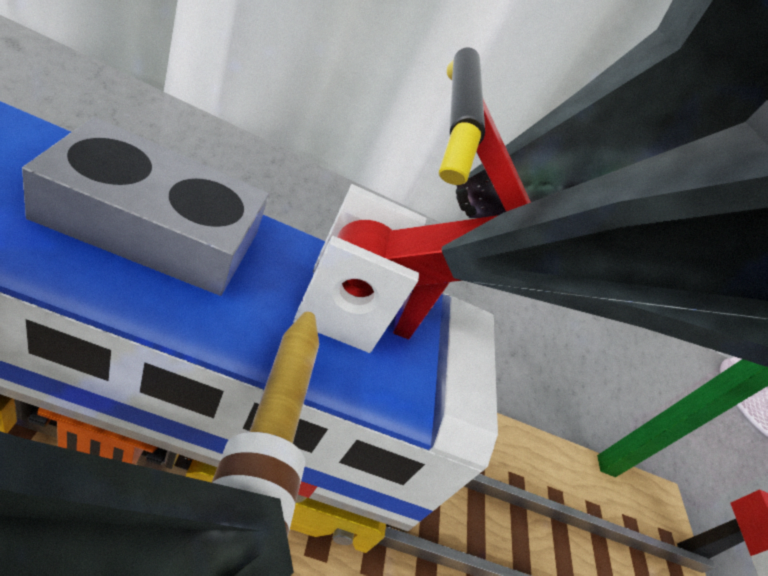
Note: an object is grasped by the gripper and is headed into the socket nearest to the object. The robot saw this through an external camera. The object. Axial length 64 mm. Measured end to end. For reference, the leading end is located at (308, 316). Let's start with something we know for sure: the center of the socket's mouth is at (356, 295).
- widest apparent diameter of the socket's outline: 41 px
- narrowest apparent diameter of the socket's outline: 30 px
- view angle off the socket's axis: 44°
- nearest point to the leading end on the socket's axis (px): (348, 323)

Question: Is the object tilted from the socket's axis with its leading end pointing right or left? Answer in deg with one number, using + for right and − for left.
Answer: -2

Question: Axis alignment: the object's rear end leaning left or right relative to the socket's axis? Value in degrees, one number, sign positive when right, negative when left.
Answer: 2
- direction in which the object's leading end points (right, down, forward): [0.10, -0.63, 0.77]
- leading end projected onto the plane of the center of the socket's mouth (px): (318, 288)

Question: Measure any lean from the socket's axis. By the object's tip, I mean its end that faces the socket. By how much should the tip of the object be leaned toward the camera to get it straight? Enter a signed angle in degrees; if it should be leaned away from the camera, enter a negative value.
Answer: 3°
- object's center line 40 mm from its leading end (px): (258, 478)
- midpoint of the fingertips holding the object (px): (242, 558)
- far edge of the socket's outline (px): (351, 309)
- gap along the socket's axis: 9.5 mm
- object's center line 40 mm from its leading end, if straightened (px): (248, 482)
